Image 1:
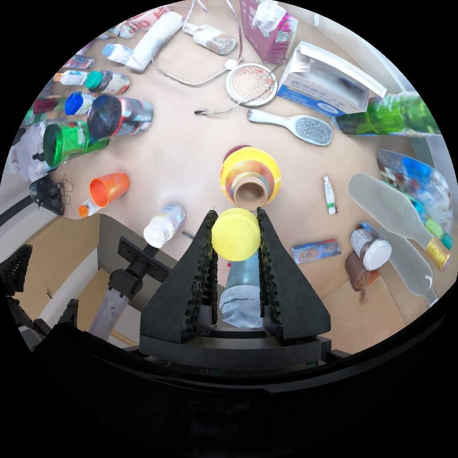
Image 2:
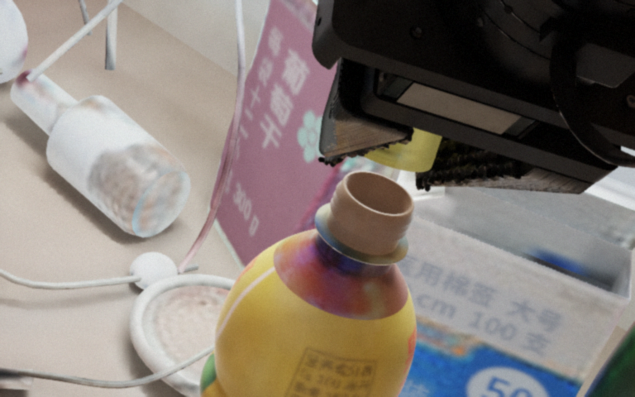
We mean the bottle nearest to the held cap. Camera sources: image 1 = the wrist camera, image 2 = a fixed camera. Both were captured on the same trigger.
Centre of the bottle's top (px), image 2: [378, 193]
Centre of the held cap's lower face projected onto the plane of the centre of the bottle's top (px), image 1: [239, 214]
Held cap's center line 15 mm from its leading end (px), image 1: [235, 238]

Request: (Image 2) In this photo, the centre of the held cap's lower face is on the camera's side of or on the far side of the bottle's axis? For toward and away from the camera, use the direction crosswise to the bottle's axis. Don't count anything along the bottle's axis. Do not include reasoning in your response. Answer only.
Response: Camera's side

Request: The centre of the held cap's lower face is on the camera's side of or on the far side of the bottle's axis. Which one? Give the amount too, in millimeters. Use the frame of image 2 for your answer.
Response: Camera's side, 17 mm
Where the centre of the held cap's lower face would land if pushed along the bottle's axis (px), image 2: [357, 213]
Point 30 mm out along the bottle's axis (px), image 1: [250, 214]
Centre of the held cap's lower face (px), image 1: [237, 230]

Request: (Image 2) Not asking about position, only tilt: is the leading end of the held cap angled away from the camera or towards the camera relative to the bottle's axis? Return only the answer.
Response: Towards
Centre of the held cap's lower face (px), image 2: [384, 150]

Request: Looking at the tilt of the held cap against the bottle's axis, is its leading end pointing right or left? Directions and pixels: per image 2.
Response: Right

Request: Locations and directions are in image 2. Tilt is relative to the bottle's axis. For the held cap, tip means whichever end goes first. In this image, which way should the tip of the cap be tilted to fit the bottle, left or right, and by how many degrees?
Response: Left, 2.7 degrees
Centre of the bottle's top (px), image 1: [250, 196]
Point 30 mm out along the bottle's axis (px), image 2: [411, 117]
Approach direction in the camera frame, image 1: [0.12, -0.51, 0.85]
